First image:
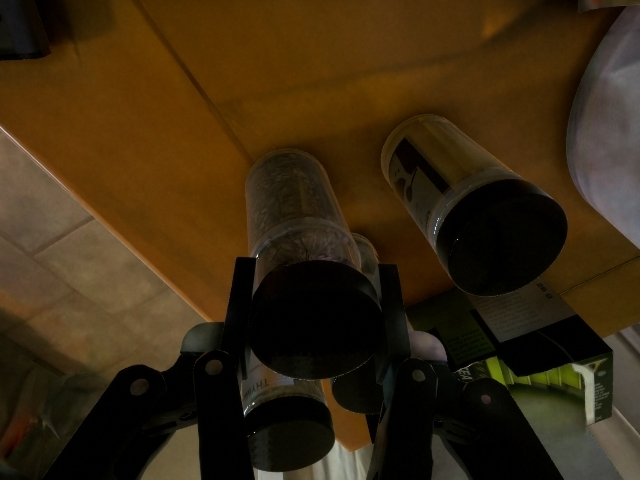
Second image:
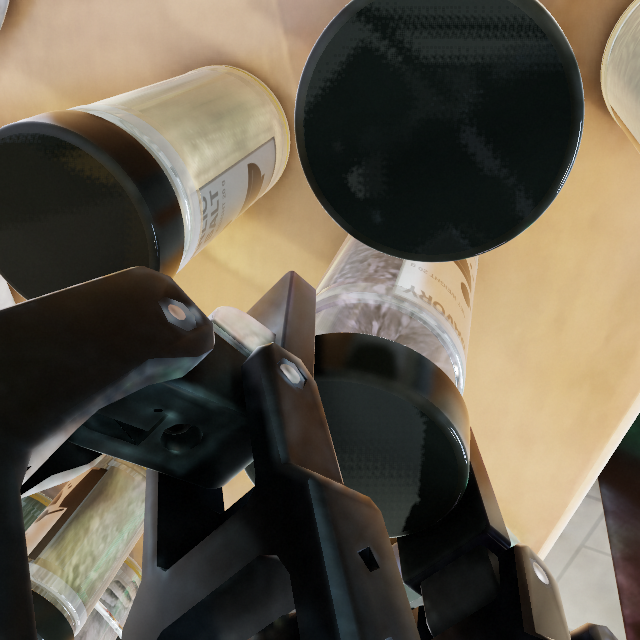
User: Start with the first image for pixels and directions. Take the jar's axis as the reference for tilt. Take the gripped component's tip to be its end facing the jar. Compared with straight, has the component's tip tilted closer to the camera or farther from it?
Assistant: Farther from the camera.

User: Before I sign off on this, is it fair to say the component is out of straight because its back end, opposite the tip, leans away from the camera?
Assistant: No

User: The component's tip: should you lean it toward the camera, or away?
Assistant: toward

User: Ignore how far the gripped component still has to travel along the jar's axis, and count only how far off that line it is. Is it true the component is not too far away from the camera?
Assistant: No

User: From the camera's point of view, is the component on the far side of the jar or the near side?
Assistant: The far side

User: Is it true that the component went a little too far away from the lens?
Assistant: Yes

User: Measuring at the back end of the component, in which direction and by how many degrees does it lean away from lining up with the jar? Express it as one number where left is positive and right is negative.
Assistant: +5°
